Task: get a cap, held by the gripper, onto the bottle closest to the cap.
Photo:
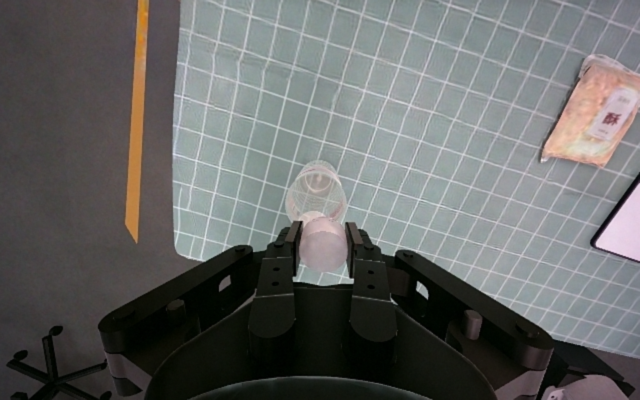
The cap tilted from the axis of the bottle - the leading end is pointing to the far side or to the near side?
Near side
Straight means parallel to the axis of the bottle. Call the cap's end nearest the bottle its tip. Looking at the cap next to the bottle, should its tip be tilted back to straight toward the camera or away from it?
Its tip should be tilted back away from the camera.
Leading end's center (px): [323, 236]
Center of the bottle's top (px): [313, 226]
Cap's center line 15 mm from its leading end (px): [323, 247]
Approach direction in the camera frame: [0.01, -0.27, 0.96]
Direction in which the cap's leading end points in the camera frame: [0.03, -0.34, 0.94]
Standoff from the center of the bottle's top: 18 mm
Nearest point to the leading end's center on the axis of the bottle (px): [312, 236]
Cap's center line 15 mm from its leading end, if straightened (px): [323, 246]
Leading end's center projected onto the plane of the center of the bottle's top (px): [323, 226]
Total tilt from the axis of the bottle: 4°
